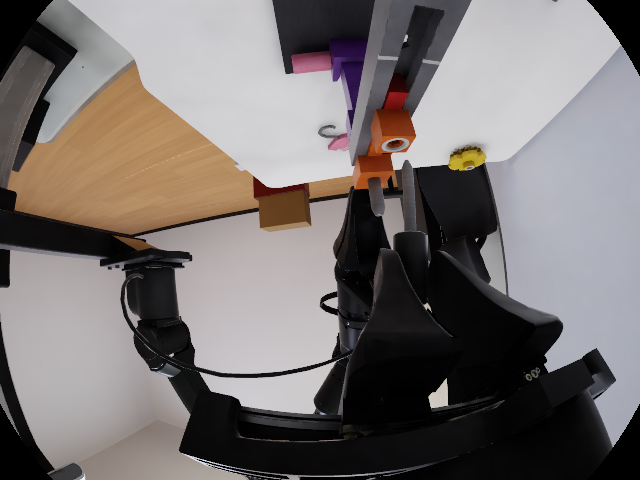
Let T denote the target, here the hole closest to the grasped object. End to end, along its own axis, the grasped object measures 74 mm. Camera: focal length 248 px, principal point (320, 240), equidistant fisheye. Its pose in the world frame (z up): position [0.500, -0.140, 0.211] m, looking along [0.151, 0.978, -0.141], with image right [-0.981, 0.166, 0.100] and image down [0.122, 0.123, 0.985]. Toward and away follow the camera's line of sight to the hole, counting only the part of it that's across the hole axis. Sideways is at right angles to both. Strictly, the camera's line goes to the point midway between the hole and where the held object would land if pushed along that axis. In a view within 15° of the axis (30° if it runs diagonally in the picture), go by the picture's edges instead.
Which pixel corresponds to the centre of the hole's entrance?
(395, 145)
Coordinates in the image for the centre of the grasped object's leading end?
(406, 160)
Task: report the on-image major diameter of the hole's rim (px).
19 px
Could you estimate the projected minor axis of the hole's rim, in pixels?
9 px
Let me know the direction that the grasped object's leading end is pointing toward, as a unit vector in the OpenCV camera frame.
[0.05, -0.99, 0.16]
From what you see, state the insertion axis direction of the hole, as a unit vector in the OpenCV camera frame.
[-0.10, -0.98, 0.14]
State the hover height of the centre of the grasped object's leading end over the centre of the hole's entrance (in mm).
6.9 mm
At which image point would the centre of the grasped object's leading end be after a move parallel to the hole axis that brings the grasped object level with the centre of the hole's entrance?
(403, 148)
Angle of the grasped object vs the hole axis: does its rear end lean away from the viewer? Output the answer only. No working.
no
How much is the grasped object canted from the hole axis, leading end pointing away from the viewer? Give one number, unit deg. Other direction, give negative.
+5
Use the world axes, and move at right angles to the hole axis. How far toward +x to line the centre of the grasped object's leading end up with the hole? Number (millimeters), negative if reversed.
+5.2
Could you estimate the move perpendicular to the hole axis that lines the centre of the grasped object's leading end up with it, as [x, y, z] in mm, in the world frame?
[5.2, -5.2, 0.0]
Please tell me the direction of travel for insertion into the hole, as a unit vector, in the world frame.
[0.00, 0.00, -1.00]
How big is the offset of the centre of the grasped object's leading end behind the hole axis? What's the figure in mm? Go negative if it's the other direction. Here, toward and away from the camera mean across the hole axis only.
+6.3
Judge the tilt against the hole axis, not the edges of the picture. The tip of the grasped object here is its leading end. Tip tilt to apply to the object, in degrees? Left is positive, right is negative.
+7°
